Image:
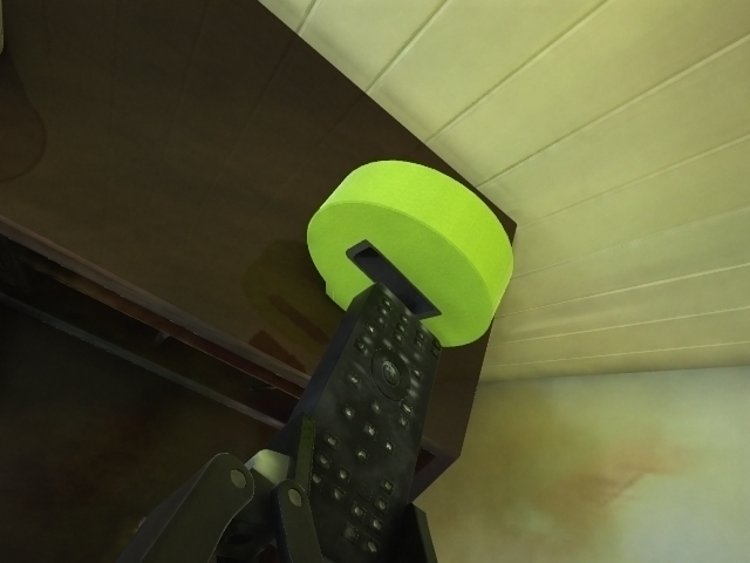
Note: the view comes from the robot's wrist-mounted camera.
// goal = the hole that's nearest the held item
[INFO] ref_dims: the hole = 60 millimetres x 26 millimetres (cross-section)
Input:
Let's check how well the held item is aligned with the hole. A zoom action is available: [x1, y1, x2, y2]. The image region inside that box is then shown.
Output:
[180, 143, 600, 563]
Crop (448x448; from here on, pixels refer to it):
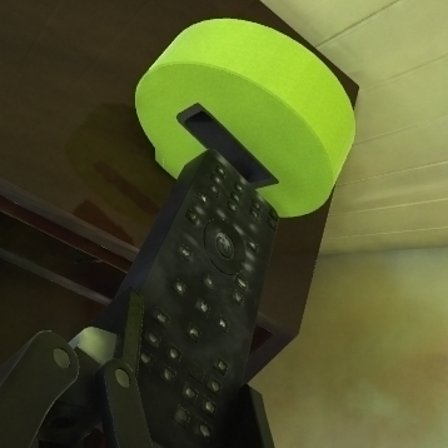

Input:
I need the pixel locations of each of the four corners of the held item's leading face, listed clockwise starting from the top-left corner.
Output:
(186, 164), (213, 145), (278, 211), (250, 225)

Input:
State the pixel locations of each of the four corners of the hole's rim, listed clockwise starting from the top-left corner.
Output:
(181, 121), (203, 109), (272, 177), (246, 184)

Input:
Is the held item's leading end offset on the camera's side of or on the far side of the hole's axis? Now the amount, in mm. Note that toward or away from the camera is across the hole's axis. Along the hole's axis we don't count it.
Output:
Camera's side, 10.2 mm

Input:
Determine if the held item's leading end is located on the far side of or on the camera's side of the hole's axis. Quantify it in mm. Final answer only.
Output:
Camera's side, 10.2 mm

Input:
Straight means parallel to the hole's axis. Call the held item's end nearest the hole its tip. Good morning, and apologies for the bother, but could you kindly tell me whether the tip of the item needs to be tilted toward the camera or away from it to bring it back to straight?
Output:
Toward

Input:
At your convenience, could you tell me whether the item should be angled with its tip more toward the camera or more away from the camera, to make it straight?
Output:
Toward

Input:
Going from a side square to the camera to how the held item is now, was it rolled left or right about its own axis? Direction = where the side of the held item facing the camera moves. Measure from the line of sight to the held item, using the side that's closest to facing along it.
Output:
Right

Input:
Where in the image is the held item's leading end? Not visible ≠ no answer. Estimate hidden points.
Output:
(232, 188)

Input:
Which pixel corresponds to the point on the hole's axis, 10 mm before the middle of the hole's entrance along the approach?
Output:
(218, 161)

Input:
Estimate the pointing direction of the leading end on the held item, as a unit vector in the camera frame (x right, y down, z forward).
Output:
[0.28, -0.57, 0.78]

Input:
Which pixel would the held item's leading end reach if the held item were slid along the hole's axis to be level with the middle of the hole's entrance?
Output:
(252, 154)

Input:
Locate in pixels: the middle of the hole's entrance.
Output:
(226, 149)

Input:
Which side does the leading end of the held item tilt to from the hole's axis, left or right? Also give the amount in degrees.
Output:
Left, 6°

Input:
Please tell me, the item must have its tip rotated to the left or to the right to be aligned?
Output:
To the right.

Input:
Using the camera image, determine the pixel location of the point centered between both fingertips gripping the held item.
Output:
(180, 348)

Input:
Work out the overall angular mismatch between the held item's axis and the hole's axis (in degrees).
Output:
21°
